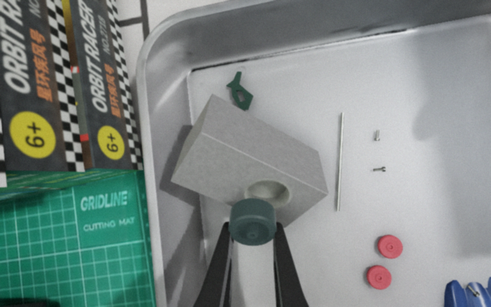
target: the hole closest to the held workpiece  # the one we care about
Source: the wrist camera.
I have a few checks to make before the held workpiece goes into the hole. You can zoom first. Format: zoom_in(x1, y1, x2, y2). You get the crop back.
zoom_in(180, 160, 290, 270)
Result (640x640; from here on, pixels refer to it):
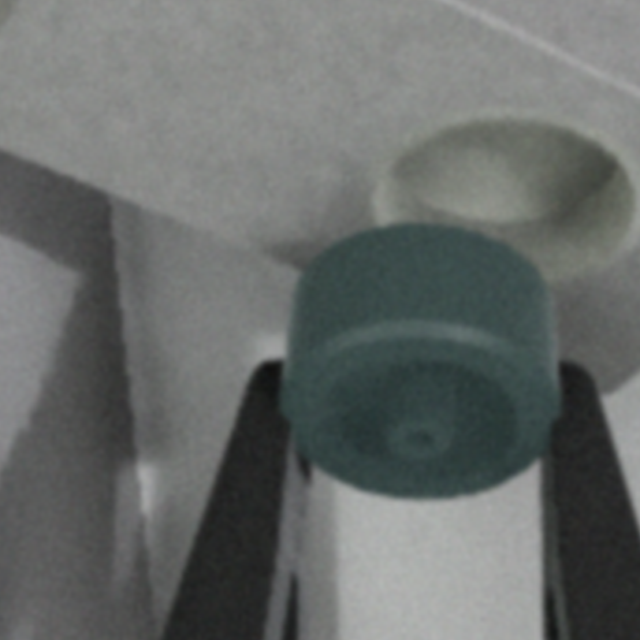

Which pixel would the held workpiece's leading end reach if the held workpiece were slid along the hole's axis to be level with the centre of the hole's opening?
(424, 216)

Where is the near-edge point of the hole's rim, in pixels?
(506, 117)

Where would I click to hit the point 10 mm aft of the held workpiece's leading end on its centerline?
(419, 411)

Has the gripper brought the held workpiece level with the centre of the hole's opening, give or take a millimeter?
No

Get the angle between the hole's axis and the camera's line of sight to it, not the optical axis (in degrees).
50.0 degrees

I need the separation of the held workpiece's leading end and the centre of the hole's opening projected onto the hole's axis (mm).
9.4 mm

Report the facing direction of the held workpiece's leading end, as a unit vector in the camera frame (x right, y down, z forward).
[0.04, -0.59, 0.80]

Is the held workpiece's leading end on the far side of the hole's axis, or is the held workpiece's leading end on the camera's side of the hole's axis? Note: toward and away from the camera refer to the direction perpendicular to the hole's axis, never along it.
Far side

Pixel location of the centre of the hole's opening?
(503, 207)

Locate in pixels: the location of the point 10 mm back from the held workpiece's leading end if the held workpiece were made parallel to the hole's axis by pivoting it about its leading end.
(418, 417)

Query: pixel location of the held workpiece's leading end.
(421, 307)

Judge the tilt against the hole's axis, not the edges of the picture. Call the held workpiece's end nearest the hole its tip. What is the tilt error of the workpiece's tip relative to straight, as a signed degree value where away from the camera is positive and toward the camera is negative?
+4.4°
